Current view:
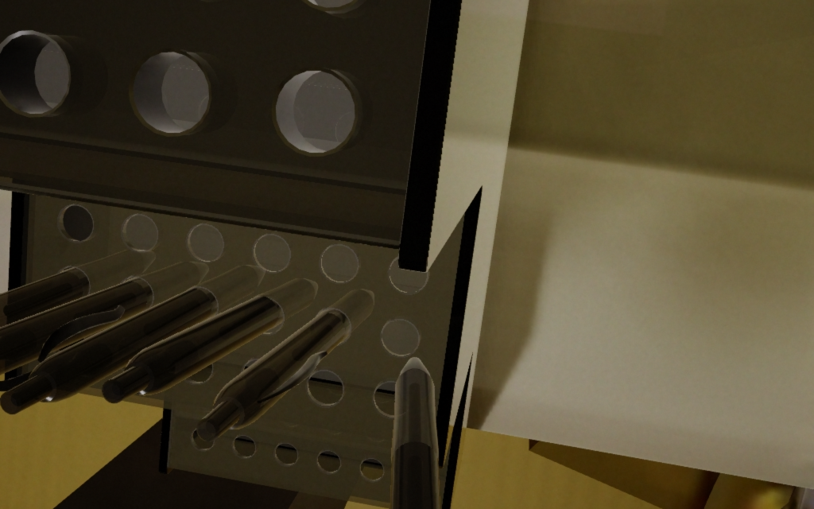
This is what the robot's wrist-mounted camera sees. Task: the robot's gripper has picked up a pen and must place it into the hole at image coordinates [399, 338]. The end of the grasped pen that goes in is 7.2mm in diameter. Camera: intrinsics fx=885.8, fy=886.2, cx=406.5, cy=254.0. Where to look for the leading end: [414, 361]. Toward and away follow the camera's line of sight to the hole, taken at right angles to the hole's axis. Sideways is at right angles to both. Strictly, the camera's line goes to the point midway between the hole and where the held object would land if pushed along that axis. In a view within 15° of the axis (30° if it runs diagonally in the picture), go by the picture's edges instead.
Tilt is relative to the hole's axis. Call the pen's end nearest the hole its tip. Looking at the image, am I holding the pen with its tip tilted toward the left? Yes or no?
Yes

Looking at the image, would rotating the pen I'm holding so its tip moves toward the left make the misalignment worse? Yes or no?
Yes

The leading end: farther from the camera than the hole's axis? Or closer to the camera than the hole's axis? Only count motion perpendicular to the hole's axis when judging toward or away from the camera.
farther

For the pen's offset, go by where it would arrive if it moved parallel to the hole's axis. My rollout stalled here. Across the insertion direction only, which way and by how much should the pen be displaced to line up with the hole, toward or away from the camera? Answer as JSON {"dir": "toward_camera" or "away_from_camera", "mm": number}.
{"dir": "toward_camera", "mm": 2.2}

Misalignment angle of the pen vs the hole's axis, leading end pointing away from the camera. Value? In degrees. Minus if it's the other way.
-4

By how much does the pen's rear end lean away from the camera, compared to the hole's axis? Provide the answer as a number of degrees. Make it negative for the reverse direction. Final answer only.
4

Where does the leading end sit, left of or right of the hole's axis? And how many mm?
right, 6.9 mm

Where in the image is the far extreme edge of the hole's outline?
[391, 354]

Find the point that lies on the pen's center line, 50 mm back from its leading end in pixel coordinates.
[414, 450]

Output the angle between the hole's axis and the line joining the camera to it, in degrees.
17°

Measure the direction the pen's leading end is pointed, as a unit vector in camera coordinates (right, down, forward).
[0.01, -0.30, 0.95]

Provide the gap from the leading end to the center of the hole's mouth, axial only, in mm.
6.3 mm

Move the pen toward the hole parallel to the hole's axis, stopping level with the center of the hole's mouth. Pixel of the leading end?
[417, 355]

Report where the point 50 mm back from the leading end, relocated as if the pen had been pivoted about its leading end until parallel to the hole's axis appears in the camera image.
[386, 421]
